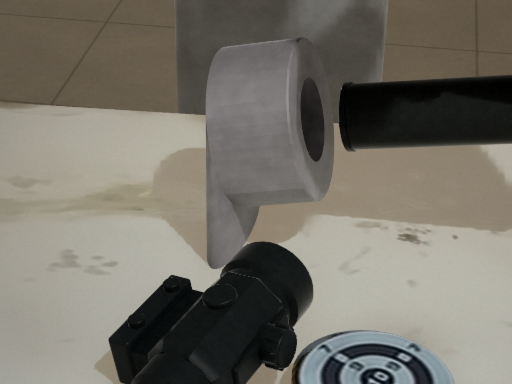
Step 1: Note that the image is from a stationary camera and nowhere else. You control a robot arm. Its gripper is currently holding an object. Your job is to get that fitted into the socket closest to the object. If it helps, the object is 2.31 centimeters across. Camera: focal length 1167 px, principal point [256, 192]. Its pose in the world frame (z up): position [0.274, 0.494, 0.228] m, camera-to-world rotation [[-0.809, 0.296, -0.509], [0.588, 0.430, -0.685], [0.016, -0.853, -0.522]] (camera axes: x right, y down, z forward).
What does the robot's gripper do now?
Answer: Swing the object's back end 3 deg up in the image, pivoting on its leading end. Shift the object 5 mm closer to the camera. Then slide it straight in.

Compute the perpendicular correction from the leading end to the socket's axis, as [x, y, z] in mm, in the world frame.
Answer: [3.8, 2.4, 2.4]

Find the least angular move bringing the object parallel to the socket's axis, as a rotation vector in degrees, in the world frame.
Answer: [2, 1, 1]
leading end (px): [346, 117]
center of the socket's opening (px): [312, 119]
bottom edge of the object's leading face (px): [348, 152]
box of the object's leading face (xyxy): [337, 82, 354, 151]
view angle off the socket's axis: 74 deg
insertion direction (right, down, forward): [-0.94, 0.07, 0.32]
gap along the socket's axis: 10 mm
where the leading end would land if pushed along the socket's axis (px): [317, 120]
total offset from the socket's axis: 5 mm
